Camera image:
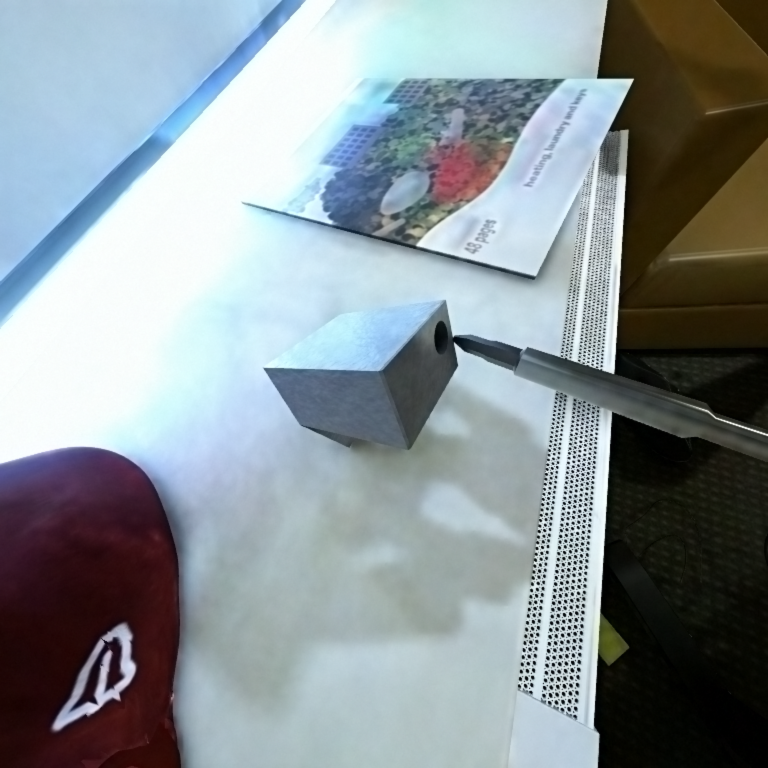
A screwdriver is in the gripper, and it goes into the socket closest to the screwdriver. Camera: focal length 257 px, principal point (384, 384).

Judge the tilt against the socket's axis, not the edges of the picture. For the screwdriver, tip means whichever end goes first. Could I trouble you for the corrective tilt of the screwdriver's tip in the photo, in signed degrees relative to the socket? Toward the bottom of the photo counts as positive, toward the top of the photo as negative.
+21°
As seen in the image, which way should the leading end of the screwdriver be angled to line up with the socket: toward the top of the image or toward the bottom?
bottom
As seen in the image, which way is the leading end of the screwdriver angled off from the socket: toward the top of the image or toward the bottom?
top
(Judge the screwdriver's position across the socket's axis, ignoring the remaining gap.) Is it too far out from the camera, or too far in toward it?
Too far out from the camera, 9.4 mm.
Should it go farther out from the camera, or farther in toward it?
Farther in toward the camera, 9.4 mm.
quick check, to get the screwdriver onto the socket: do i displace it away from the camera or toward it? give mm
toward the camera, 9.4 mm
